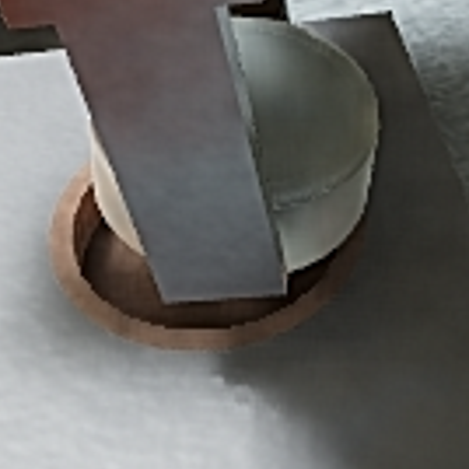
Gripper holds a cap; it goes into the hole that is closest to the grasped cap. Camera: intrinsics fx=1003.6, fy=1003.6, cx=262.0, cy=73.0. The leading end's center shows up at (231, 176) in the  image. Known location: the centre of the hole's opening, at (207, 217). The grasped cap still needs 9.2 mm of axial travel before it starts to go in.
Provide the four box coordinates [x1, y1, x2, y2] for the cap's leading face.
[93, 89, 366, 284]
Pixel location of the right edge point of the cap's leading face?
(364, 172)
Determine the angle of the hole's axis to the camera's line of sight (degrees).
42.9°
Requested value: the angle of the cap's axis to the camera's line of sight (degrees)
45.0°
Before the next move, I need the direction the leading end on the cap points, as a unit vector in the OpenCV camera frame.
[-0.06, 0.77, 0.63]
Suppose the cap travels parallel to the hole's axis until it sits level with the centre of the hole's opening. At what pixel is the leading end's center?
(234, 217)
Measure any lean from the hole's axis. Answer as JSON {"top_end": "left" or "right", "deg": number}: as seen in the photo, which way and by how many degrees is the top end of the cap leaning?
{"top_end": "right", "deg": 6.0}
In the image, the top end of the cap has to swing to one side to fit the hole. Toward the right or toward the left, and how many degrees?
Toward the left, 6.0°
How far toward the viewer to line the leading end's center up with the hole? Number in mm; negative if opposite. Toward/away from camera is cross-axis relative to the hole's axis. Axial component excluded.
-0.6
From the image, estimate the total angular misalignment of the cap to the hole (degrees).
6.0°
